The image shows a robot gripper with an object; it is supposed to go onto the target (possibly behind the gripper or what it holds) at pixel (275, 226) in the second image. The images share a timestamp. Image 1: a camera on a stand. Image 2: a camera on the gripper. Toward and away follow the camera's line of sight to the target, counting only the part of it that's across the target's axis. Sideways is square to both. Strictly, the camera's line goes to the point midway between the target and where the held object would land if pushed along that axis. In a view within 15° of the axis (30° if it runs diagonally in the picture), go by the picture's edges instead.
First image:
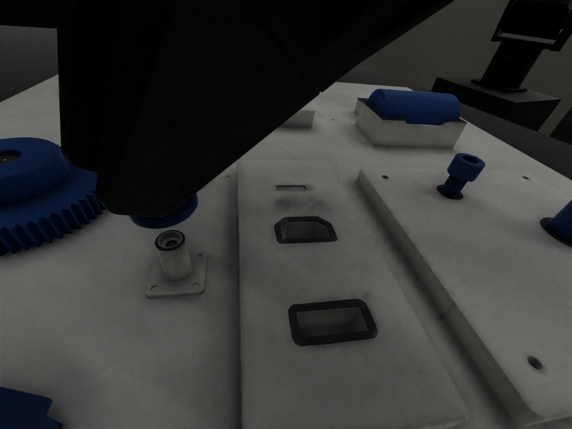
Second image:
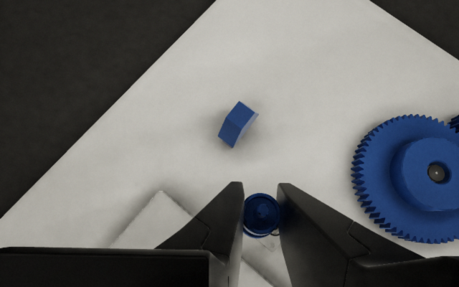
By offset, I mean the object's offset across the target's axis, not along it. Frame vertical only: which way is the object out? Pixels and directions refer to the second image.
Toward the top
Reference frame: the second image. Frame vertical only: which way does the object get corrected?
Toward the bottom
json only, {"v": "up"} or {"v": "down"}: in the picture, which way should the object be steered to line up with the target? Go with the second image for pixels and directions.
{"v": "down"}
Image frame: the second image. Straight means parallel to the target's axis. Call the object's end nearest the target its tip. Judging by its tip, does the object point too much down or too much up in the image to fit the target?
down
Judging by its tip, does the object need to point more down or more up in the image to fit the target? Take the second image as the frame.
up
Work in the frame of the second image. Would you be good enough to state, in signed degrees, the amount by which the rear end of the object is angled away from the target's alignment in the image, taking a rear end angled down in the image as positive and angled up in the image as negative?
-6°
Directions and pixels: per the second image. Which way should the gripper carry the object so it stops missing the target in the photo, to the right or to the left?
It should carry it to the right.
